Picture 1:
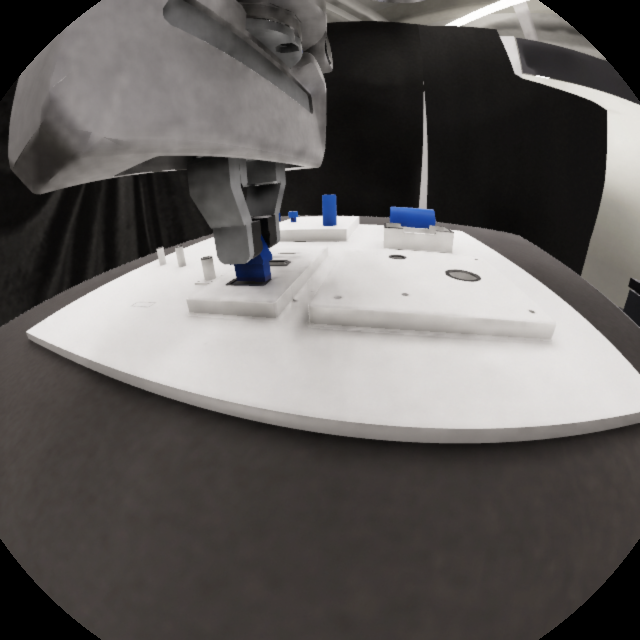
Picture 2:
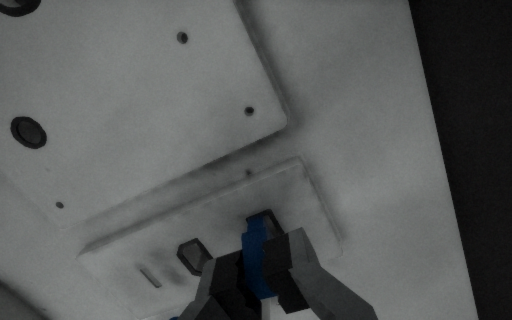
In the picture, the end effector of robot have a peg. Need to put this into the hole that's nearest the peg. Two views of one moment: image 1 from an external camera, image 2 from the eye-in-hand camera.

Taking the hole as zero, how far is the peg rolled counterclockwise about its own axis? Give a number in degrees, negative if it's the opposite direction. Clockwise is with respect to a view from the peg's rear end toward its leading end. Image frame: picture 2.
-6
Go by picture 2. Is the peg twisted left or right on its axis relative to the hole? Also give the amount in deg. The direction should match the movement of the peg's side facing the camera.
Right, 6°
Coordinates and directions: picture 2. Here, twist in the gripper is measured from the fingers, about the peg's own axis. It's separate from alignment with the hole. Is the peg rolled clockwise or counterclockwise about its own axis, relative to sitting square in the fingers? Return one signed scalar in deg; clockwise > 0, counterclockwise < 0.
5
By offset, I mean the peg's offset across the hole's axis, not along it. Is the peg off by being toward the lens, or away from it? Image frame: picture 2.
Toward the lens, 2 mm.
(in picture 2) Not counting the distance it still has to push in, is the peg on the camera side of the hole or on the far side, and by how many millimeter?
On the camera side, 2 mm.
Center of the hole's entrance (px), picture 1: (248, 281)
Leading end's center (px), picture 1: (253, 279)
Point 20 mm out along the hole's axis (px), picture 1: (243, 245)
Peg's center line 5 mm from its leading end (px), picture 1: (252, 270)
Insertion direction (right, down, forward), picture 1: [0.04, 0.89, 0.46]
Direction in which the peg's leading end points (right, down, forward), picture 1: [0.08, 0.88, 0.46]
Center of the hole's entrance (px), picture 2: (269, 234)
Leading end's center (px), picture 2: (263, 232)
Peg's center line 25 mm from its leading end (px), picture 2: (263, 285)
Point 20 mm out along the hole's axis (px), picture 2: (270, 273)
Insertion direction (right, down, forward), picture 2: [0.04, -0.42, 0.91]
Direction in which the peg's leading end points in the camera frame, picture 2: [0.02, -0.44, 0.90]
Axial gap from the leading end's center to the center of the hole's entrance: 1 mm
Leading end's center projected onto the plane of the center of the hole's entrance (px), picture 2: (263, 231)
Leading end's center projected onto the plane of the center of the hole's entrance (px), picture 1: (254, 280)
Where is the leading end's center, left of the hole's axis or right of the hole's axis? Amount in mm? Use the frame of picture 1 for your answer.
Right, 3 mm
